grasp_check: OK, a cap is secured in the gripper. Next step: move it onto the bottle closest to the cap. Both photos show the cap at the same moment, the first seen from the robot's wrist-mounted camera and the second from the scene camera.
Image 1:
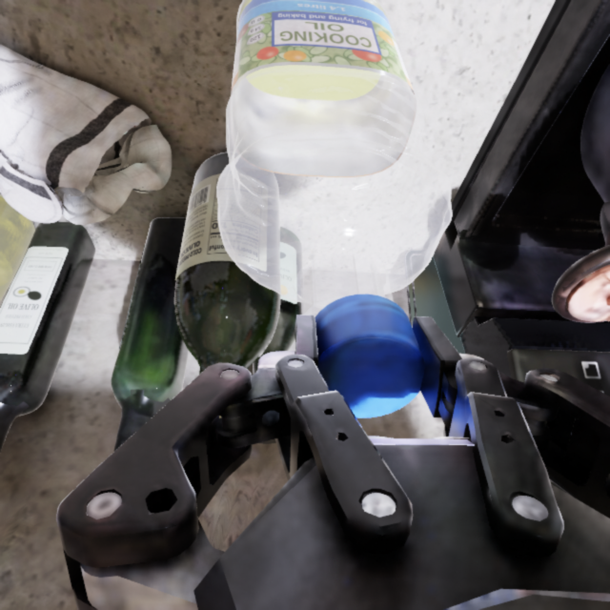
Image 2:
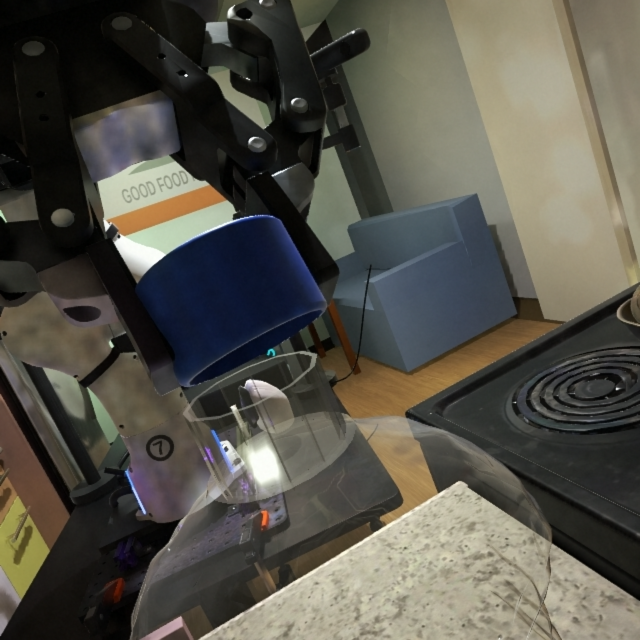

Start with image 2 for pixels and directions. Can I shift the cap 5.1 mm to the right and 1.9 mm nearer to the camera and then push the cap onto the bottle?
Not yet. That move goes the wrong way. Tilt the cap's back end 5° to the right and 19° nearer to the camera, pivoting on its leading end. Move the cap 5.1 mm to the left and 1.9 mm nearer to the camera. Then slide it straight on.

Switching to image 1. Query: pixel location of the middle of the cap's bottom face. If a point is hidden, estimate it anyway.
(359, 334)

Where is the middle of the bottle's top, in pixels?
(344, 321)

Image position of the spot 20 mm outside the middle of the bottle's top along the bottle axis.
(348, 363)

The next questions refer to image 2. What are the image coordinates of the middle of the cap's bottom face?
(257, 347)

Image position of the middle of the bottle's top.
(250, 383)

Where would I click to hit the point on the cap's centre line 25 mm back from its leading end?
(210, 263)

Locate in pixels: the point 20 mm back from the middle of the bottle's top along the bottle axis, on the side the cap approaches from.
(218, 311)

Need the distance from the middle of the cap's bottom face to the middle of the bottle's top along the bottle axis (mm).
7.2 mm

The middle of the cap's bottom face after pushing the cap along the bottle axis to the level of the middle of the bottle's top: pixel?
(268, 373)

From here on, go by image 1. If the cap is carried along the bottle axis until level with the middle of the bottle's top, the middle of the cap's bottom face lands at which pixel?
(357, 320)
